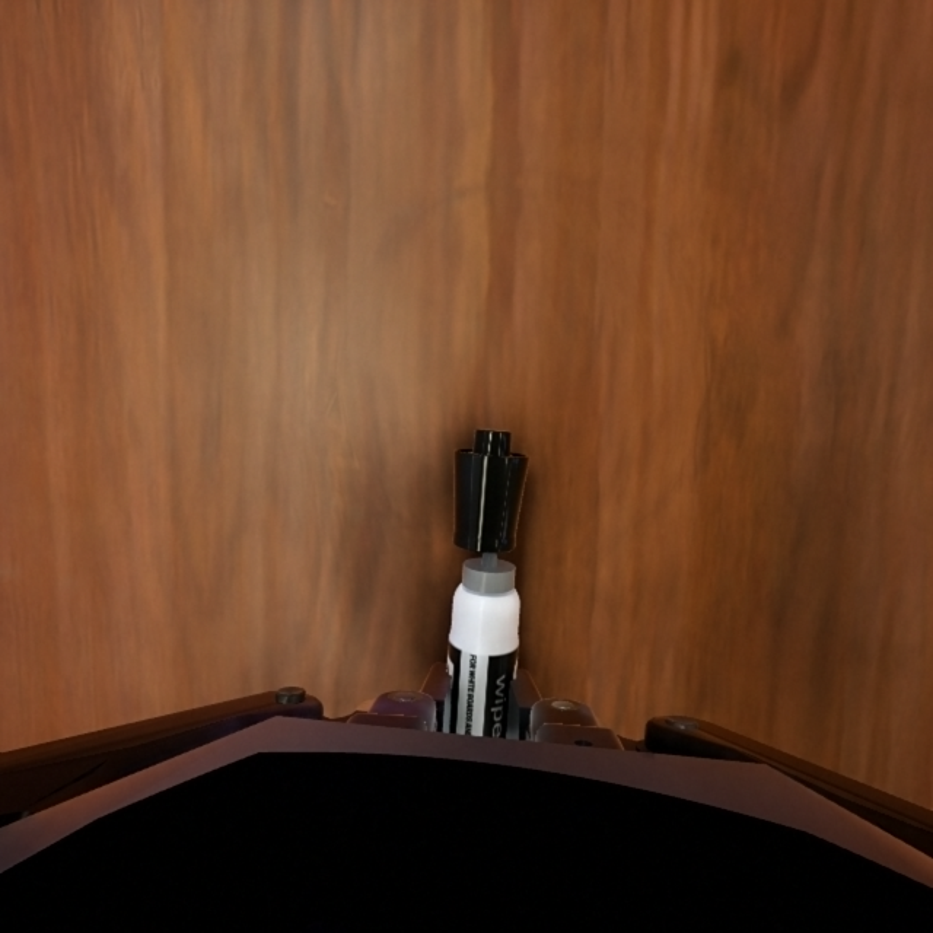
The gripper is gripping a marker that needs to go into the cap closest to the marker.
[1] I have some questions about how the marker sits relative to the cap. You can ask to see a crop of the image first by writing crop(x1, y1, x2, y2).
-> crop(380, 460, 610, 690)
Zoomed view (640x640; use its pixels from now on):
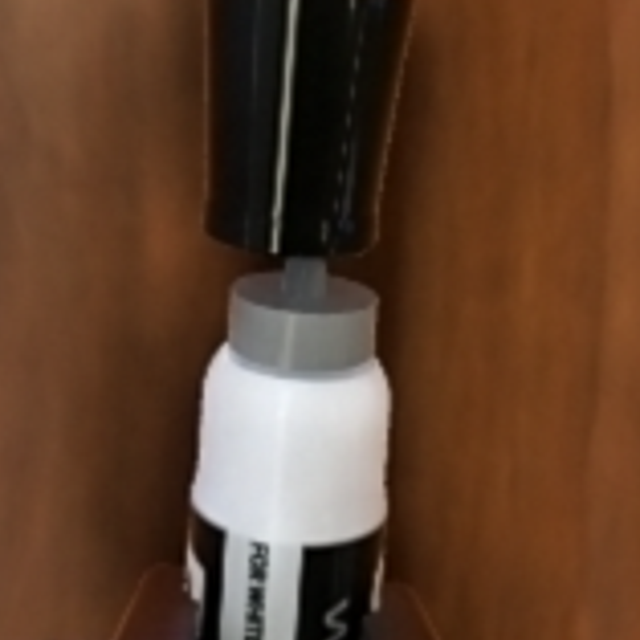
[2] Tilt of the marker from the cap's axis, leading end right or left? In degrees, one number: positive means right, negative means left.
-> -1
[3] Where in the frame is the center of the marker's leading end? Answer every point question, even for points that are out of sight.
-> [307, 250]
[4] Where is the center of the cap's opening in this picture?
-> [288, 235]
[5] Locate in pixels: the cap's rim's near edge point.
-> [286, 256]
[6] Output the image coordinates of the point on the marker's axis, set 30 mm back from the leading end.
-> [283, 575]
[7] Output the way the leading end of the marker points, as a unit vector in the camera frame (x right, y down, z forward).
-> [0.07, -0.99, -0.10]
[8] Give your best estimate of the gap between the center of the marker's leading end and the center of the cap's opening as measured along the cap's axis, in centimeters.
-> 0.1 cm
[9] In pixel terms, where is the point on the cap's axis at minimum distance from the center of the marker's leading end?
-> [287, 247]
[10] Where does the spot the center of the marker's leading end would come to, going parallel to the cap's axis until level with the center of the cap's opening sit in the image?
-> [308, 237]
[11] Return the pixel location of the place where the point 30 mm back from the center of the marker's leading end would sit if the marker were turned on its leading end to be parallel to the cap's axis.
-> [278, 574]
